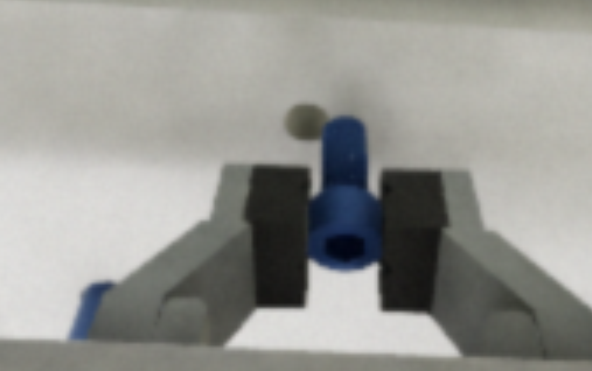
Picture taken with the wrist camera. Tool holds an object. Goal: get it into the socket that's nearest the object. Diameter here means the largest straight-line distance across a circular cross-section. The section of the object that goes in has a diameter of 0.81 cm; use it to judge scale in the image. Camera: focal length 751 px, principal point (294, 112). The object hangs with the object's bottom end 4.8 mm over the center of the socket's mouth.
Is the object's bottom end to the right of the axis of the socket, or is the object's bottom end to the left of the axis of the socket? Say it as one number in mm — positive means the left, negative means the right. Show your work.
Leading end at (344, 130), socket at (306, 123)
Gap along the axis ≈ 4.8 mm
Pushed straight in, it lands at (344, 115)
Its miss has a component of 37.2 px to the right
Scale that way ≈ 5.21 px/mm
Offset = 37.2 / 5.21 = 7.1 mm
=> -7.1

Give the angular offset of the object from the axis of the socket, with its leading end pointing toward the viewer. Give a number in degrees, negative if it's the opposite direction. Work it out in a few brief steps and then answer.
If it were straight, the object would be seen about 37° from end-on
It's seen about 42° from end-on
Its rear end leans 42 - 37 = 5° away from the viewer, so its leading end points toward the viewer
=> 5

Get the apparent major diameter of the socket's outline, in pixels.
46

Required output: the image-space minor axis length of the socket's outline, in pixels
37

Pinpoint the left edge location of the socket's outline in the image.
(283, 122)

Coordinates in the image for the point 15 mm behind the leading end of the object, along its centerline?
(344, 189)

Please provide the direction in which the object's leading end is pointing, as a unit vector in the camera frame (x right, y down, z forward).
[0.05, -0.65, 0.76]
